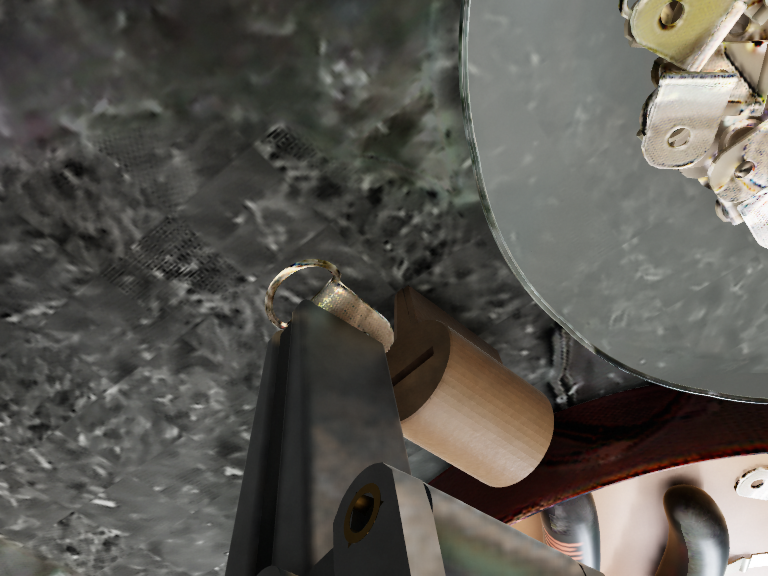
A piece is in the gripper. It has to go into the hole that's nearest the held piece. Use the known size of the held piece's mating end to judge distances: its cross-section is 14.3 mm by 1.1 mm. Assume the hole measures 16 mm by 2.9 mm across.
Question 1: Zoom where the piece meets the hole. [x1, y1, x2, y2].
[250, 190, 510, 450]
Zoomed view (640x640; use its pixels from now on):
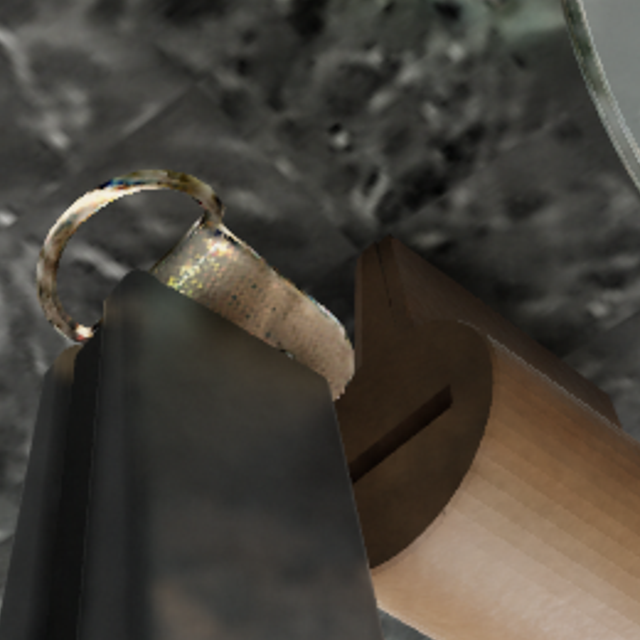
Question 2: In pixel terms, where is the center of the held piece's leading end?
x=324, y=409
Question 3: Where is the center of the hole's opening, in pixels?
x=389, y=443
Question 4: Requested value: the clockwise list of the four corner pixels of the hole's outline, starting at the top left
x=329, y=479, x=449, y=383, x=453, y=405, x=331, y=501
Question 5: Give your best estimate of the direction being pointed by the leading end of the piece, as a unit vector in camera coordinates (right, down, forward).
[0.70, 0.59, 0.41]
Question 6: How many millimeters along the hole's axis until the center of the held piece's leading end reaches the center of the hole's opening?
8 mm
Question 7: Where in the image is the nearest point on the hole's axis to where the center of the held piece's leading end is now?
x=326, y=403
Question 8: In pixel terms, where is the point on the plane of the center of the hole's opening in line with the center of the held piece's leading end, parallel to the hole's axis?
x=387, y=449
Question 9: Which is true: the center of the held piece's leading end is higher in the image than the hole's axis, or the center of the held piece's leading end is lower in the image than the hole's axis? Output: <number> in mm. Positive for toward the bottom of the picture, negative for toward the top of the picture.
1
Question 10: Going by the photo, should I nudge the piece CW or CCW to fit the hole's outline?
Nudge it 12.2° CW.
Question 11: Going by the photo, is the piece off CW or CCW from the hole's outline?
It's off 12.2° CCW.
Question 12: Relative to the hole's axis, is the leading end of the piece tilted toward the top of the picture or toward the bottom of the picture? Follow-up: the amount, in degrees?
down, 4.7°
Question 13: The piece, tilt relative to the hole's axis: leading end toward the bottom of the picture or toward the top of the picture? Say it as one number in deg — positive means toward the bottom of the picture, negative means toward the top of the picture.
4.7
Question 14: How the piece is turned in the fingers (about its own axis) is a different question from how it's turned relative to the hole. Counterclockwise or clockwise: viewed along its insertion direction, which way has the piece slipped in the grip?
It has slipped counterclockwise in the grip.
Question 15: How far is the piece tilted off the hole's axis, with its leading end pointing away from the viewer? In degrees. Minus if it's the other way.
-1.3
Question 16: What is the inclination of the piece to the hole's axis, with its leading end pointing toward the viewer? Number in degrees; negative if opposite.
1.3
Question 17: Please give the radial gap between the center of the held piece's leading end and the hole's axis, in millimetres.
1 mm
